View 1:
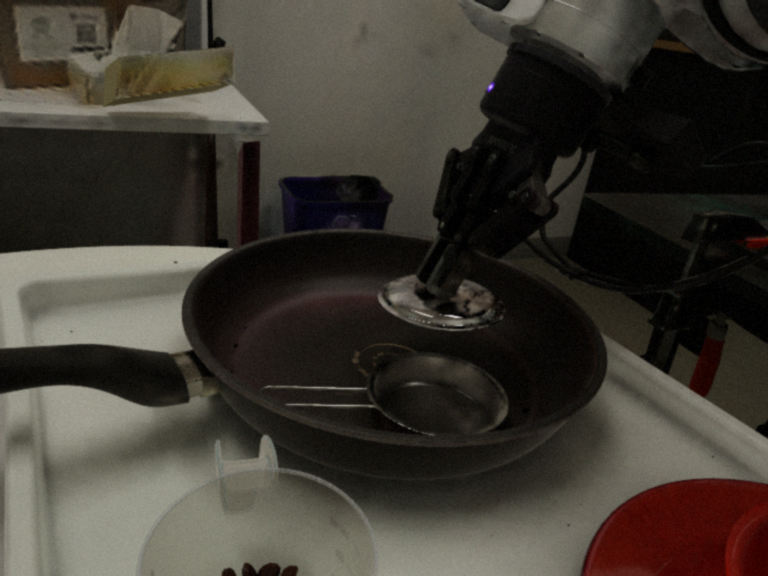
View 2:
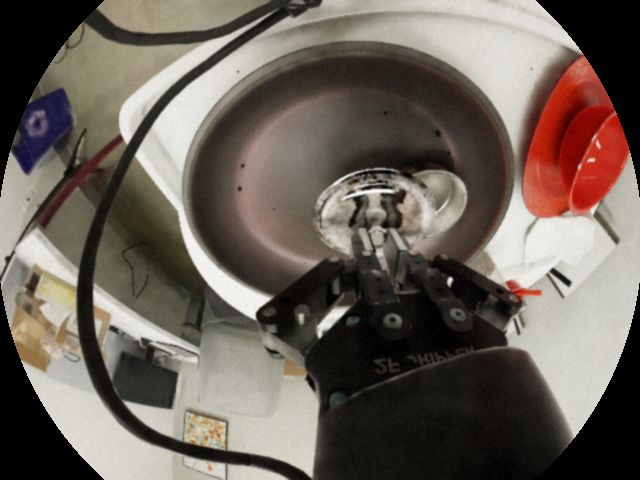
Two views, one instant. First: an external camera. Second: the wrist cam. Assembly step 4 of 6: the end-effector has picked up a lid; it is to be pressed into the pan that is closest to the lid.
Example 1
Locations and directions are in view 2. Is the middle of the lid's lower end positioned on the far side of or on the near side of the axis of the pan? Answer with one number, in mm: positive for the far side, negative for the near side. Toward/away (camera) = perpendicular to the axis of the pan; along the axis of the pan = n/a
-28.1
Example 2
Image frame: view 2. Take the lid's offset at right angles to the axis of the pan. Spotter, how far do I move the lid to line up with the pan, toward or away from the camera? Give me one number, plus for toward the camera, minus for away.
-28.1 mm
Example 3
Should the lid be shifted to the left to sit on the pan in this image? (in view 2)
Yes
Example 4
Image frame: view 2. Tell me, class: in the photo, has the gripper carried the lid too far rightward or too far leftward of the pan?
It has carried it too far rightward.
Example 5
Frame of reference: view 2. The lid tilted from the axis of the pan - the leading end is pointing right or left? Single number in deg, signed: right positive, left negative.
+4
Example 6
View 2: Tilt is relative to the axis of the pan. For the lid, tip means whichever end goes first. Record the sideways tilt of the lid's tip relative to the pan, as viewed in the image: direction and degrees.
Right, 4°
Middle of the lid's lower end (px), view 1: [440, 302]
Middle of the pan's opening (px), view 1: [397, 303]
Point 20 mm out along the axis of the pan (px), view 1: [400, 279]
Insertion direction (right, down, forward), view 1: [-0.12, 0.89, 0.44]
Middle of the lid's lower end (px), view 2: [375, 220]
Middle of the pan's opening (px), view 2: [359, 241]
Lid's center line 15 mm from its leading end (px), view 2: [377, 235]
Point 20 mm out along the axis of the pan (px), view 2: [361, 260]
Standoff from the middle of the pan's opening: 4.7 mm
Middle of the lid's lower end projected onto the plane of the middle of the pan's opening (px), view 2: [374, 216]
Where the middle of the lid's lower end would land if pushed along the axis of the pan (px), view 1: [439, 307]
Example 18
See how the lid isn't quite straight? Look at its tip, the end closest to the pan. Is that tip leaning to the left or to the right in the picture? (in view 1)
Right
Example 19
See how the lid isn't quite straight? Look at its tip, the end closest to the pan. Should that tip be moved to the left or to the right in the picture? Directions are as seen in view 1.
Left
